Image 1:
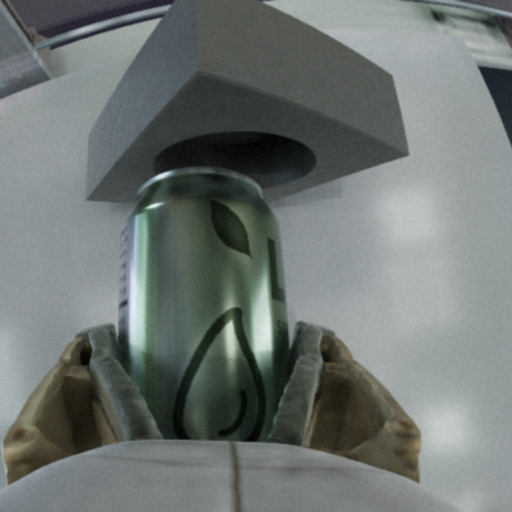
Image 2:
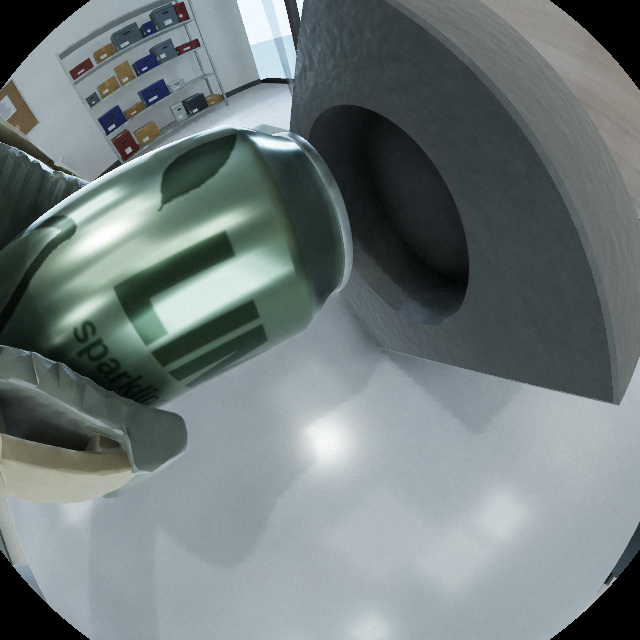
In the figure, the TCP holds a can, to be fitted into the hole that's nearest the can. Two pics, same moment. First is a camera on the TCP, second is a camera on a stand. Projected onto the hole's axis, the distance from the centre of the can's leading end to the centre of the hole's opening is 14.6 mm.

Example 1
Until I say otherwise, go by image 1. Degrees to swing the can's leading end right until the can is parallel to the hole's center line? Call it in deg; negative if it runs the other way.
1
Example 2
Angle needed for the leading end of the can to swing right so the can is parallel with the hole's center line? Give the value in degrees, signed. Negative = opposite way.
1
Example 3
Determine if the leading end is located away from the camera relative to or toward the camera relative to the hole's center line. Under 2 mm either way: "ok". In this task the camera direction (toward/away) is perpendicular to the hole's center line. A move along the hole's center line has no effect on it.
ok
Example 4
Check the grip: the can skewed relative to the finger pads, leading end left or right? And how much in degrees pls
left, 2°
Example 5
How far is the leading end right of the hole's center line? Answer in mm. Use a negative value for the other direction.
-15.7
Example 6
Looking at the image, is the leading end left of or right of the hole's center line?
left
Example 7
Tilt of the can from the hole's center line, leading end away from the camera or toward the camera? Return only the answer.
away
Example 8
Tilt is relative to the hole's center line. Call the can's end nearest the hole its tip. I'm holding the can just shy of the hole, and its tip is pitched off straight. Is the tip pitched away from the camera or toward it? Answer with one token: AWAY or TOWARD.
AWAY
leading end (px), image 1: (199, 198)
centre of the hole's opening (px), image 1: (234, 166)
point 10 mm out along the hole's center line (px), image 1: (235, 188)
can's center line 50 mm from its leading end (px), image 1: (202, 314)
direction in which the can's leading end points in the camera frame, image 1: [-0.02, -0.99, 0.16]
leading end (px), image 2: (302, 214)
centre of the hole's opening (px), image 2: (371, 223)
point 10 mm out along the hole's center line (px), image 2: (343, 238)
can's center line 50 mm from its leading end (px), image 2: (149, 282)
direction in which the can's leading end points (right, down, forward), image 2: [0.85, -0.44, 0.29]
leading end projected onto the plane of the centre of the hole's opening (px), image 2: (340, 195)
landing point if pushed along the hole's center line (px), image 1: (198, 166)
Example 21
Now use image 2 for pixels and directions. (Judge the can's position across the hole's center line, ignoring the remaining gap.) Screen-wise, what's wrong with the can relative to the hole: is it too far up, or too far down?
It's too far up on the screen.
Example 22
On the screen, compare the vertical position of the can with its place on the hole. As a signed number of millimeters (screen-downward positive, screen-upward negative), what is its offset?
-12.1 mm
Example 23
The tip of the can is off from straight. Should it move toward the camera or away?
toward
